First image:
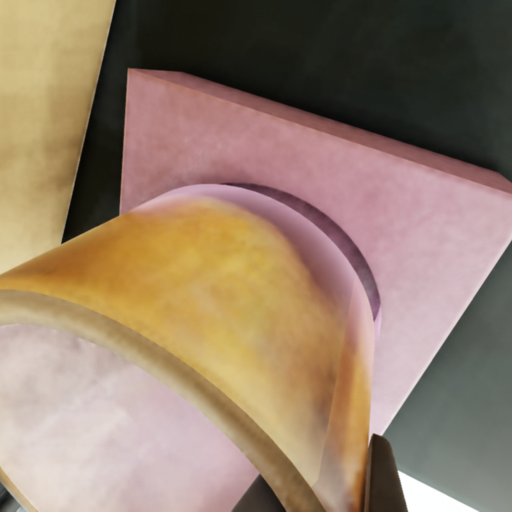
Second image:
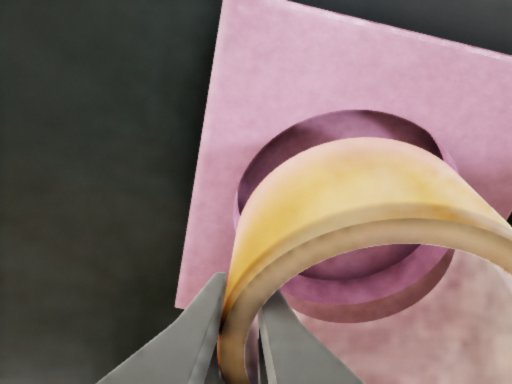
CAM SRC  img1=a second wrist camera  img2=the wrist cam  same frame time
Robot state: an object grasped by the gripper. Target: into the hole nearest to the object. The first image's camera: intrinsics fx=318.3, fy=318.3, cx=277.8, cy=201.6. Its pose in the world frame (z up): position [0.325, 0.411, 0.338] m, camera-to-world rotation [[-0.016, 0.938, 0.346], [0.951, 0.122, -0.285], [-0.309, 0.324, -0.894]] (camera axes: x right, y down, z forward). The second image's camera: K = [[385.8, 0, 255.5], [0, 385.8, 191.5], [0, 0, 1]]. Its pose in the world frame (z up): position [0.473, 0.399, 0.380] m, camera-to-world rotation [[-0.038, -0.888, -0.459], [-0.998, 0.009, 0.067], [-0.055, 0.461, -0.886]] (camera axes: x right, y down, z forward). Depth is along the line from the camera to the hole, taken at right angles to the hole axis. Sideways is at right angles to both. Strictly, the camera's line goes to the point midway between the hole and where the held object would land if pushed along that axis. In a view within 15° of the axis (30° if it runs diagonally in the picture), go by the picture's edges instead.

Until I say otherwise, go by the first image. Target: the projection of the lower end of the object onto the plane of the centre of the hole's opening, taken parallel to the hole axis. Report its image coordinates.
(249, 289)
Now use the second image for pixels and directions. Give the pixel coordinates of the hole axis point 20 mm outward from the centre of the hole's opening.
(354, 251)
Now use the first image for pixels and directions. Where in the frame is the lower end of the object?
(232, 313)
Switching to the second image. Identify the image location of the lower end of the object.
(353, 249)
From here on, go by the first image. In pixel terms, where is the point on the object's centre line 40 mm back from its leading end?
(142, 446)
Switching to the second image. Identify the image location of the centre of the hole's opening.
(345, 220)
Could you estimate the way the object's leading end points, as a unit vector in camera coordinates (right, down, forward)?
[0.05, -0.45, 0.89]
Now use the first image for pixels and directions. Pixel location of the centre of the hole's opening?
(252, 300)
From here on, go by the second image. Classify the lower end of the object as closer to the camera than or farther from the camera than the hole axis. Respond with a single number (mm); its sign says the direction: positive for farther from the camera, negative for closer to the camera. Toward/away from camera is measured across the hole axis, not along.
4.4
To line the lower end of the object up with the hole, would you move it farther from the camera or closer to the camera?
closer
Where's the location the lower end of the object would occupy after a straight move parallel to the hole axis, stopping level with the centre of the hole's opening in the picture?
(347, 229)
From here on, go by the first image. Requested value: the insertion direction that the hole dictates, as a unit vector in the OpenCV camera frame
[0.31, -0.32, 0.89]
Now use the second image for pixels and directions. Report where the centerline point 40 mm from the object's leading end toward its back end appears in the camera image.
(379, 338)
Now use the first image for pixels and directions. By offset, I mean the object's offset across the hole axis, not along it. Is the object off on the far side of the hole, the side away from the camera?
No
